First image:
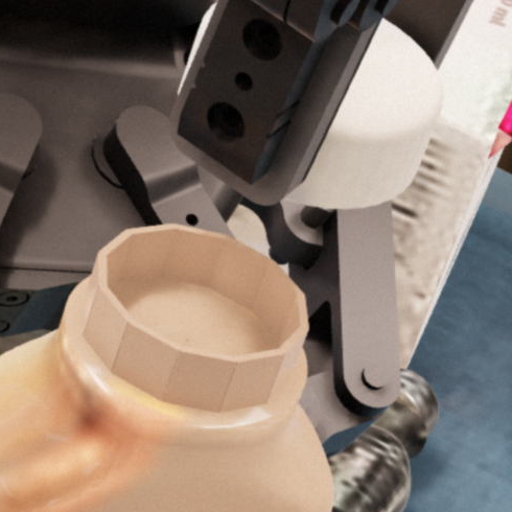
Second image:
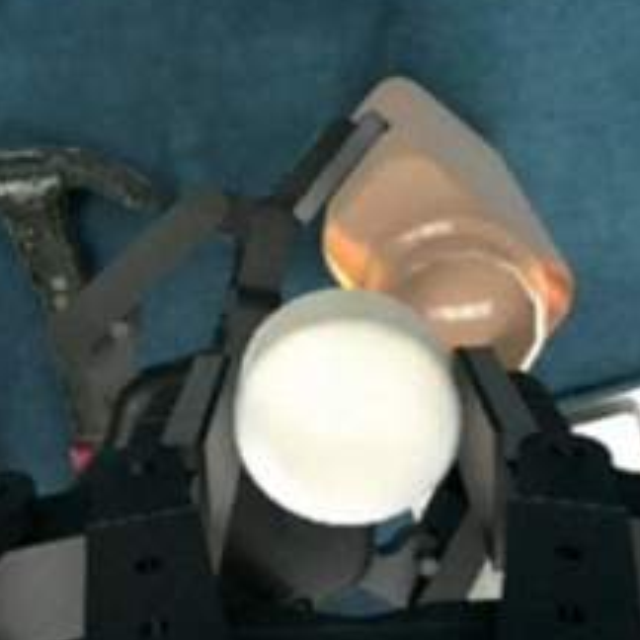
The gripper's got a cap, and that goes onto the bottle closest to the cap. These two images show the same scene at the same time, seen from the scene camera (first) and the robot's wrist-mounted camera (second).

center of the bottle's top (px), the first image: (204,290)
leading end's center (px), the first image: (297,131)
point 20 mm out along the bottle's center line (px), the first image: (240,189)
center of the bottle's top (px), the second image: (461,327)
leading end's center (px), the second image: (345,385)
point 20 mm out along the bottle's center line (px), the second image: (472,373)
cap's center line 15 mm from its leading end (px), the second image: (347,427)
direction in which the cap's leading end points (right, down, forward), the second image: [0.01, -0.27, 0.96]
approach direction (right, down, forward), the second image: [0.06, -0.28, 0.96]
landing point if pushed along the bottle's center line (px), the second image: (348,339)
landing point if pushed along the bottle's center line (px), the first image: (262,226)
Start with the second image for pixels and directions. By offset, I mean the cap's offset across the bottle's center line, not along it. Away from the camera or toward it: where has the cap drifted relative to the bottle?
Away from it
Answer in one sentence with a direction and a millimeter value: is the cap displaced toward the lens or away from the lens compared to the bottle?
It is displaced 1 mm away from the lens.
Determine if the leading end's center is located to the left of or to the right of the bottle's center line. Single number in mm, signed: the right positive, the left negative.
-24
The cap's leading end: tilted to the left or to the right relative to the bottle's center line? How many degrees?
left, 3°
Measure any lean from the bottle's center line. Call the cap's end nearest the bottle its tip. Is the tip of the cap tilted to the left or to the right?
The tip is tilted to the left.
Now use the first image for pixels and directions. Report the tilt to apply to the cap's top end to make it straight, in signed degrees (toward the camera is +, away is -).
-3°
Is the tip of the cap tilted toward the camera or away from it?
away
